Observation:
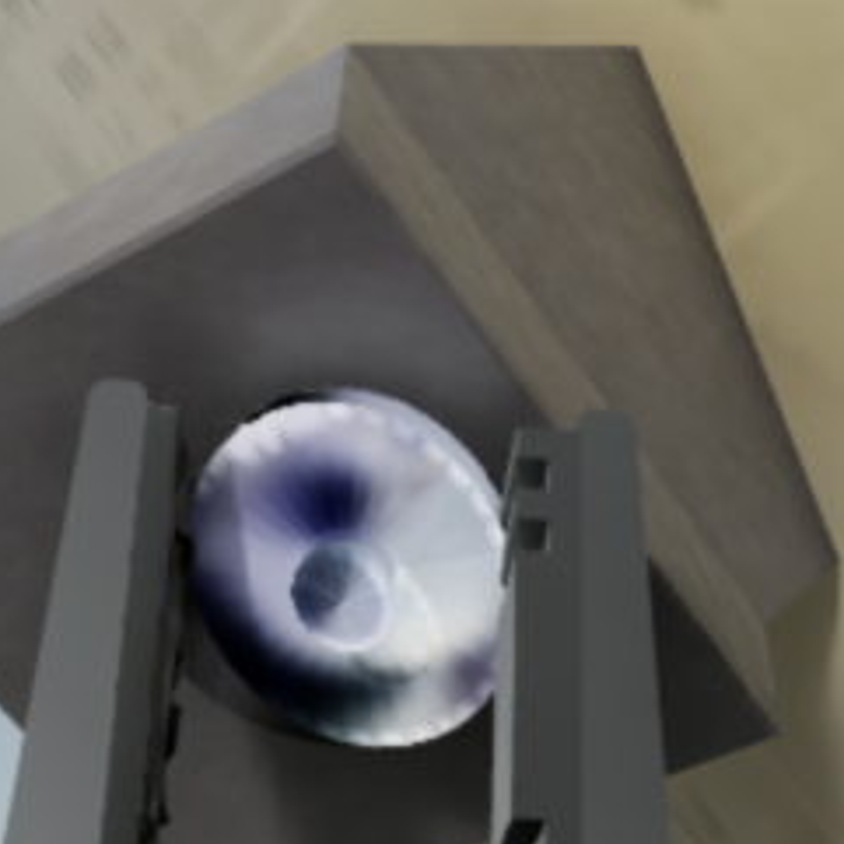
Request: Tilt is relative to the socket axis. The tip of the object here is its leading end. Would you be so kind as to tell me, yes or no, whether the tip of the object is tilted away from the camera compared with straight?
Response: Yes

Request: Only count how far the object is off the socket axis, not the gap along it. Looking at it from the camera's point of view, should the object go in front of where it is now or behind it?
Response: behind

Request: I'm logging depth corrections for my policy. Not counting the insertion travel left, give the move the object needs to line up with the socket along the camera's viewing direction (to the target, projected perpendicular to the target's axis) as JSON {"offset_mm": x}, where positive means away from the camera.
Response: {"offset_mm": 10.9}

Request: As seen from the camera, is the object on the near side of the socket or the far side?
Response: near

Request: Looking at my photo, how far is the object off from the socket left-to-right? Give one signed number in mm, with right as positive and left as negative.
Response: +3.3 mm

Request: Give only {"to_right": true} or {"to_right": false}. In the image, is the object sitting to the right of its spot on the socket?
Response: {"to_right": true}

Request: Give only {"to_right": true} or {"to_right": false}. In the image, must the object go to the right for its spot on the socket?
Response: {"to_right": false}
